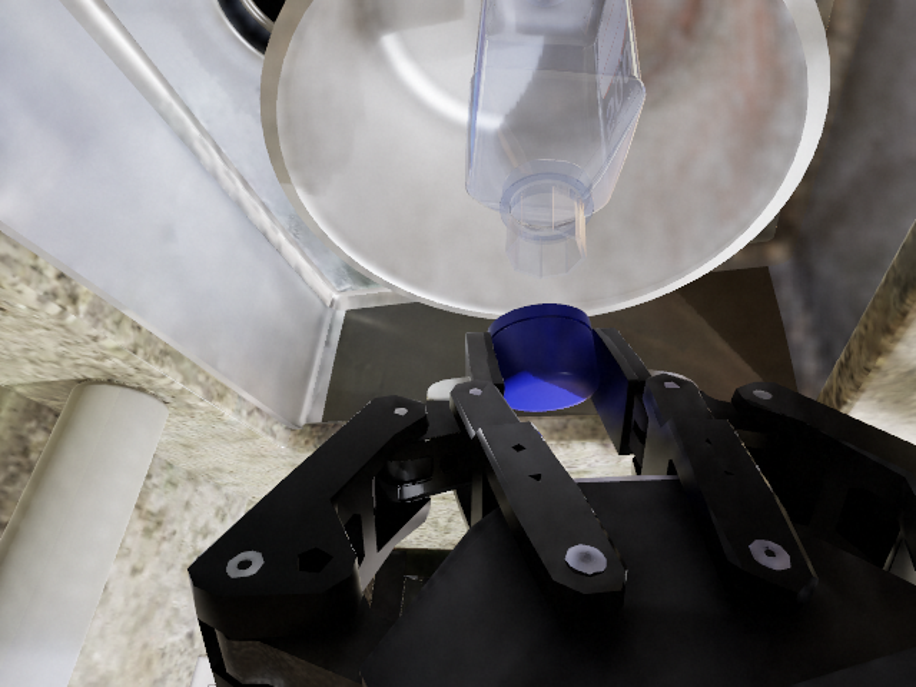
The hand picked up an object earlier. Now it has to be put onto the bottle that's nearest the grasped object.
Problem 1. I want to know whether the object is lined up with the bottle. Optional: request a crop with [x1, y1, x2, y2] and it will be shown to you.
[400, 170, 680, 450]
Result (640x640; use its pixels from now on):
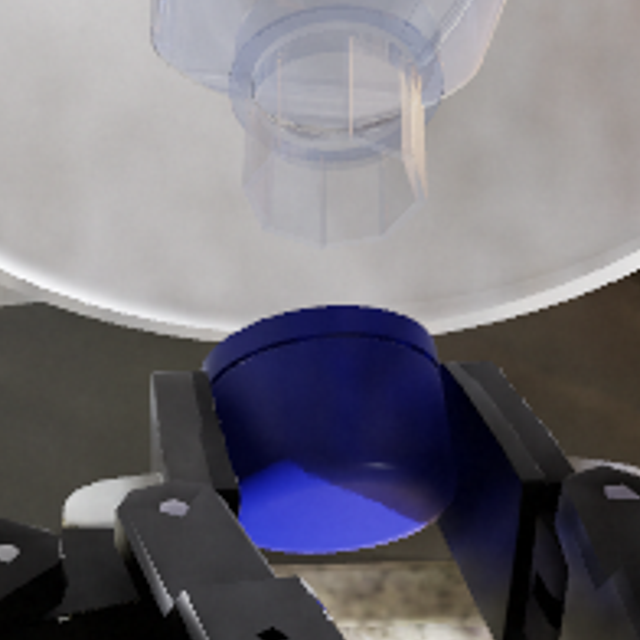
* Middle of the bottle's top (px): (334, 196)
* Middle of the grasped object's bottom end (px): (317, 366)
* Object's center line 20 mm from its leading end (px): (335, 503)
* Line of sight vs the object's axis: 62°
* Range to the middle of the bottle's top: 18.5 cm
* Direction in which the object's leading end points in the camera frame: [-0.05, -0.89, 0.46]
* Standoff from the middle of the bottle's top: 26.0 mm
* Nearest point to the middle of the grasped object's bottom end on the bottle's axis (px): (333, 350)
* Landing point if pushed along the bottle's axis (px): (319, 214)
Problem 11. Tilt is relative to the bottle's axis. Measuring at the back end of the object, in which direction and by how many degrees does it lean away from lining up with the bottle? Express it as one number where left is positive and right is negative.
-7°
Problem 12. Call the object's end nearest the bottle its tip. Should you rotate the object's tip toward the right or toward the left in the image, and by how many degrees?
Toward the right, 7°
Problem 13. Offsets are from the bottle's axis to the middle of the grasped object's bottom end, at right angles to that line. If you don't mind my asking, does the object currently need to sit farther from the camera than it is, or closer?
closer
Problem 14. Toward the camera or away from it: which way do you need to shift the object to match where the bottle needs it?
Toward
